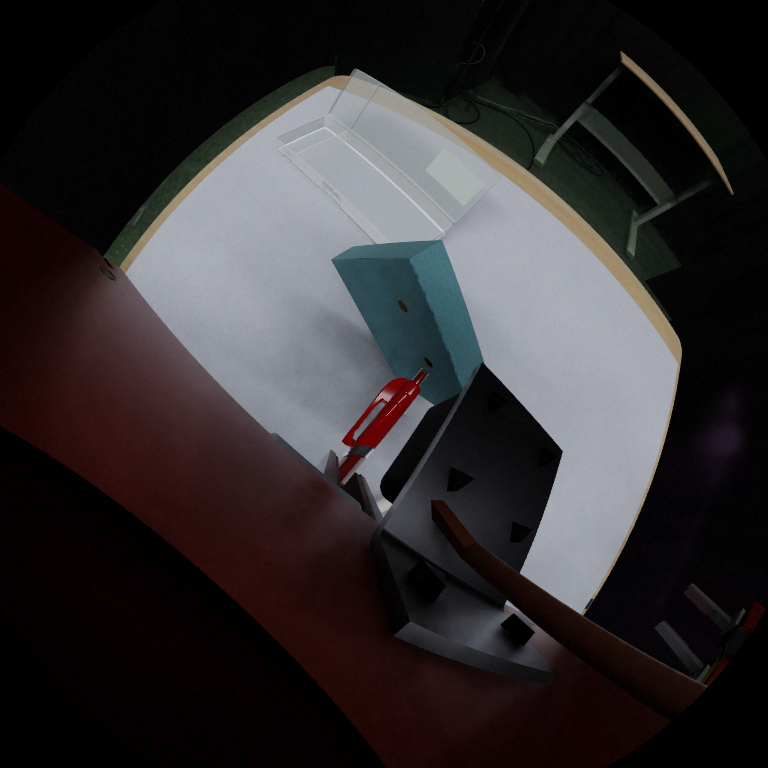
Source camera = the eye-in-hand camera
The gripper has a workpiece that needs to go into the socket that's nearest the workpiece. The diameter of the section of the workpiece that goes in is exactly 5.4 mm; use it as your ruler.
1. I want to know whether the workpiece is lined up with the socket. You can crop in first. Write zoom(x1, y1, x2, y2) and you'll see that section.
zoom(360, 320, 460, 420)
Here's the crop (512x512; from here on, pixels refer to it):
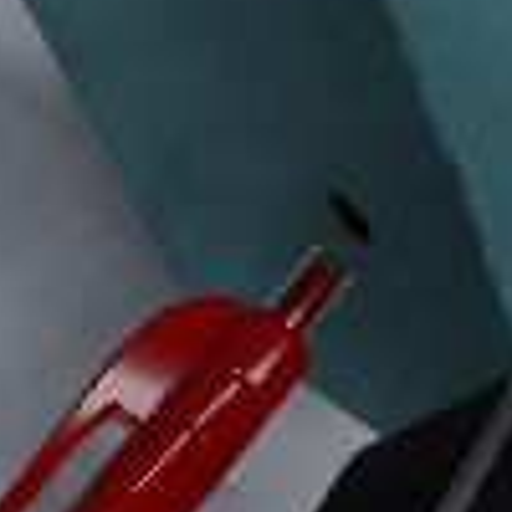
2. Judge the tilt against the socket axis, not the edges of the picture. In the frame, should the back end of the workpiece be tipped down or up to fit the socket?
up
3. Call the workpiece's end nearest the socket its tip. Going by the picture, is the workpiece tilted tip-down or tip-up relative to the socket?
tip-up
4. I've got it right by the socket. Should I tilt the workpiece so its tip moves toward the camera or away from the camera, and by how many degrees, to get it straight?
Tip toward the camera, 7°
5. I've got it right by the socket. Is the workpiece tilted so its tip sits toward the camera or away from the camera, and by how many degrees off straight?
Tip away from the camera, 7°
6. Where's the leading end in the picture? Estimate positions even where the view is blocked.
[338, 256]
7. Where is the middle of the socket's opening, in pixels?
[350, 218]
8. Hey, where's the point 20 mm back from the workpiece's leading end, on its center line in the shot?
[232, 388]
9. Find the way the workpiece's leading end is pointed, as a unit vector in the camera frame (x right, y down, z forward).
[0.62, -0.73, 0.30]
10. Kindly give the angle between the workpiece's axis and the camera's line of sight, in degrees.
65°
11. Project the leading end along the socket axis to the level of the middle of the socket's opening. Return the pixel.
[368, 232]
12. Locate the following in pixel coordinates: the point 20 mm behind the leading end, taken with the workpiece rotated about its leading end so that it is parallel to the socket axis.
[200, 364]
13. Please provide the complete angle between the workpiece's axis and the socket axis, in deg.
14°
